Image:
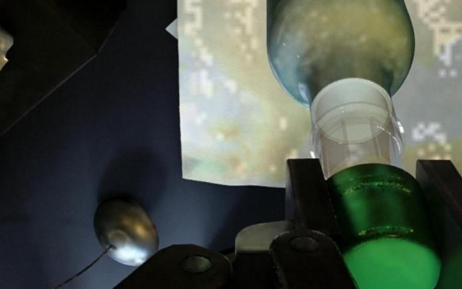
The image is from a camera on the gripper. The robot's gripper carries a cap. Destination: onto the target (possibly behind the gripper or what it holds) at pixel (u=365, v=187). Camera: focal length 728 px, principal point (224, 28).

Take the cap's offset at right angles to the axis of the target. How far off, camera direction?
7.6 mm too close to the camera.

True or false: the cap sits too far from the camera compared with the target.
False

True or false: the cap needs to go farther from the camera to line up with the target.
True

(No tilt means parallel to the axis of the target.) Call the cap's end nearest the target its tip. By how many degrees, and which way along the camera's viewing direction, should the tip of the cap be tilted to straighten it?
4° away from the camera

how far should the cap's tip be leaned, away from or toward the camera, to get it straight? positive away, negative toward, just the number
+4°

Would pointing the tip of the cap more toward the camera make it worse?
Yes

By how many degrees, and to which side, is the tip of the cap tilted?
3° to the left

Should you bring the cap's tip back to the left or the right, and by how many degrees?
The right, 3°
